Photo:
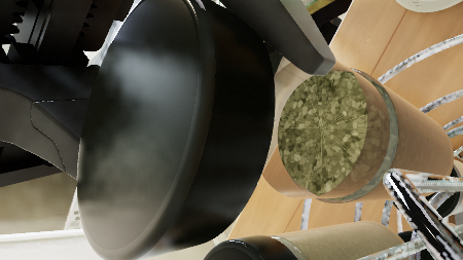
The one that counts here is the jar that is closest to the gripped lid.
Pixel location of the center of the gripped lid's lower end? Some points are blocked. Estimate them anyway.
(192, 118)
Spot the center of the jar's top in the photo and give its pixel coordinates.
(321, 128)
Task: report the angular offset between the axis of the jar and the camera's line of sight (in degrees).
36°
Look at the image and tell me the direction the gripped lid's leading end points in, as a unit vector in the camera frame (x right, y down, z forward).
[0.62, 0.22, 0.75]
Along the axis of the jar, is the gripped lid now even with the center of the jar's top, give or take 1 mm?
no
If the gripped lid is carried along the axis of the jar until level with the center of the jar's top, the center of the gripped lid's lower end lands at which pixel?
(314, 144)
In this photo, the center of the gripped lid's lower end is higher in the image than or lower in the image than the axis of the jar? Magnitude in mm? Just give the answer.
lower, 5.5 mm
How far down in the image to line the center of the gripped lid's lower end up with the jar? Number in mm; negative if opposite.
-5.5
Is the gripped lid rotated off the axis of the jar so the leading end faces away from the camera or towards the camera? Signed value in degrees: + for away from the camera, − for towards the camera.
4
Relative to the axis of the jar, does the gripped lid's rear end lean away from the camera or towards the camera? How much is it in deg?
towards, 4°
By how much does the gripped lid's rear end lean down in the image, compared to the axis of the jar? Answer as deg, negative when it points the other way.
4
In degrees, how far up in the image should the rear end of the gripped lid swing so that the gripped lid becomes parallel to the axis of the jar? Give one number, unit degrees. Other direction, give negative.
4
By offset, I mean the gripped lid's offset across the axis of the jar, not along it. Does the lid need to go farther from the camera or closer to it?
Closer to the camera, by 1.2 mm.
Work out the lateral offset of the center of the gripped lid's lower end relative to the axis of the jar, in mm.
5.7 mm
